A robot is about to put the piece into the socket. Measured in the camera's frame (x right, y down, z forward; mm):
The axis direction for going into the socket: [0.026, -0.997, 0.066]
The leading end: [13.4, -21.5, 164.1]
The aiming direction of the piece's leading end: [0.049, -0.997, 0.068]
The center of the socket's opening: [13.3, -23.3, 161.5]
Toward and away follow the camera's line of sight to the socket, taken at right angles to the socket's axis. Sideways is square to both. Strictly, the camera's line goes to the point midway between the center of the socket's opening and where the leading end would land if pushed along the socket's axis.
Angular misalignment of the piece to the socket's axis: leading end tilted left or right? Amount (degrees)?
Right, 1.3°
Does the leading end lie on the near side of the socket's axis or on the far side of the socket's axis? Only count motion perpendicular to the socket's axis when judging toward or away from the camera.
Far side
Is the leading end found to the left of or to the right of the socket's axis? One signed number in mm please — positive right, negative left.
-0.1
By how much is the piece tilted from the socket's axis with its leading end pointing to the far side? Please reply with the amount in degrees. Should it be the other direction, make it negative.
+0.2
